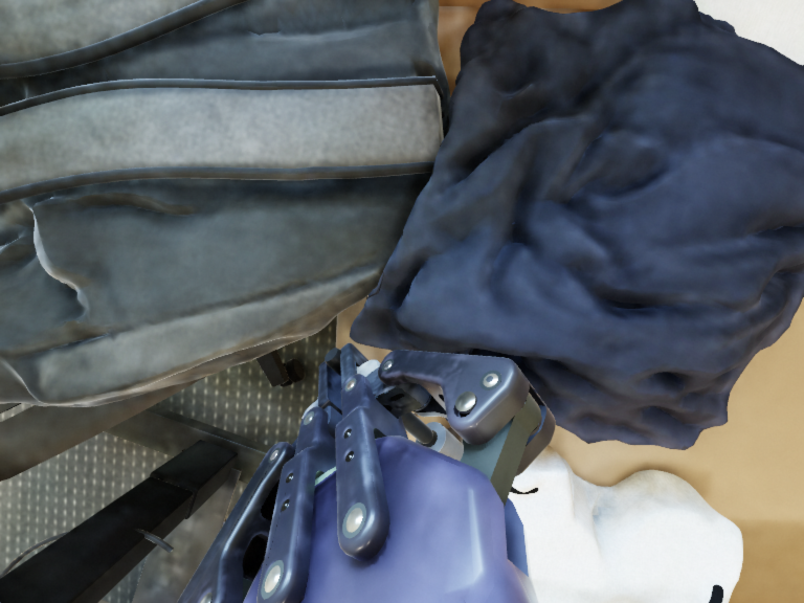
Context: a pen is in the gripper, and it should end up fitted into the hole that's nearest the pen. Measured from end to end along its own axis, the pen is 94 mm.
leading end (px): (427, 437)
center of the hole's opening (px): (430, 438)
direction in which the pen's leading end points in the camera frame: [0.58, 0.67, 0.47]
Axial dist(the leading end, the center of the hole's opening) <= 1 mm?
no
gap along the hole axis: 5.4 mm
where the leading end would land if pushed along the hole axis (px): (431, 441)
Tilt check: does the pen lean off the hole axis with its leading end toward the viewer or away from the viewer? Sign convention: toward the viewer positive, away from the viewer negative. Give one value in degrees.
-1
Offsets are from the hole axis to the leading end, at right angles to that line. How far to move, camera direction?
2.6 mm away from the camera.
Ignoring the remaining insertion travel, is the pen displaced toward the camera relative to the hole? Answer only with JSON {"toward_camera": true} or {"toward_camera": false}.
{"toward_camera": true}
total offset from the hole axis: 2.6 mm
